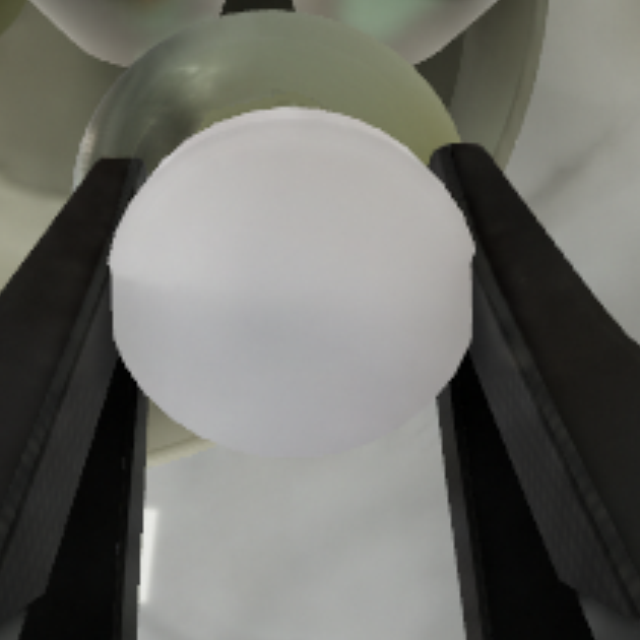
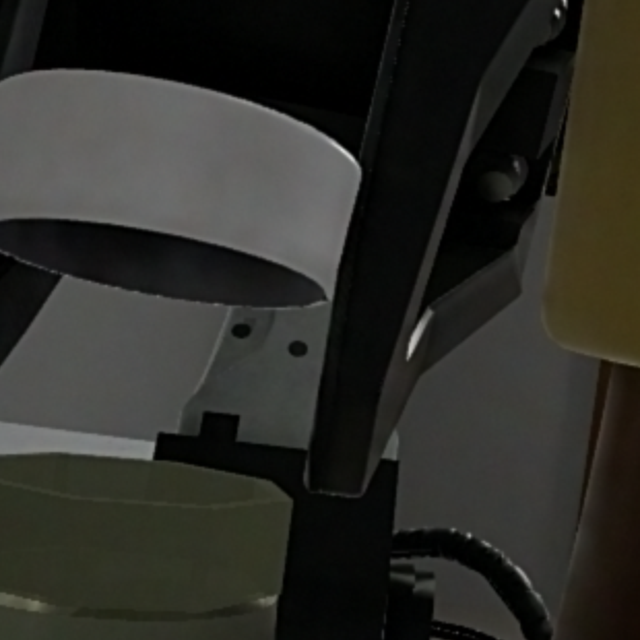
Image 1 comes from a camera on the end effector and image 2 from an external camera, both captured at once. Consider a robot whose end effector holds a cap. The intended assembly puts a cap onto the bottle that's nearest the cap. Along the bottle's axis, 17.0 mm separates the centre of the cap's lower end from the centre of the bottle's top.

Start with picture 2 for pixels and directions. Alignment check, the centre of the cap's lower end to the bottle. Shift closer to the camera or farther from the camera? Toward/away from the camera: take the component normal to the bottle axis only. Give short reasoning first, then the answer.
Leading end at [159, 268], bottle at [130, 478]
Gap along the axis ≈ 17.0 mm
Pushed straight on, it lands at [135, 467]
Its miss has a component of 10.8 px farther from the camera
Scale that way ≈ 1.75 px/mm
Offset = 10.8 / 1.75 = 6.2 mm
Final answer: closer
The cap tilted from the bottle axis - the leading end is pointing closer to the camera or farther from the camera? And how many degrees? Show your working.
If it were straight, the cap would be seen about 90° from end-on
It's seen about 101° from end-on
Its back end leans 101 - 90 = 11° farther from the camera, so its leading end points closer to the camera
Final answer: closer, 11 degrees
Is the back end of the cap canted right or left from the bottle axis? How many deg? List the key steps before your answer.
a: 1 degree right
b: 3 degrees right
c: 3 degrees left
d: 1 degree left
Leading end at [159, 268]
10 mm back along its center line: [179, 155]
If it were straight, that would be at [174, 150]
The difference has a component of 5.7 px right
At about 12.56 px/mm, that's 5.7 / 12.56 = 0.5 mm
Its back end leans asin(0.5 / 10) = 3° that way, so its leading end points left
Final answer: b
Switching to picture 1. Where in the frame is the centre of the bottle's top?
[279, 202]
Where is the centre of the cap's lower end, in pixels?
[291, 266]
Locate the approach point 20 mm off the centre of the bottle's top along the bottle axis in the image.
[285, 203]
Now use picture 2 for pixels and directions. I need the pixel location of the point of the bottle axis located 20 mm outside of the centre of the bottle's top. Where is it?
[161, 231]
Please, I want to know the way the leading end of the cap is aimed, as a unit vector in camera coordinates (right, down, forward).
[-0.12, 0.98, -0.14]
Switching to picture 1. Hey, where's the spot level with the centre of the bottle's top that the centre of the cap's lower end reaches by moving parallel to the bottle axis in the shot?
[286, 256]
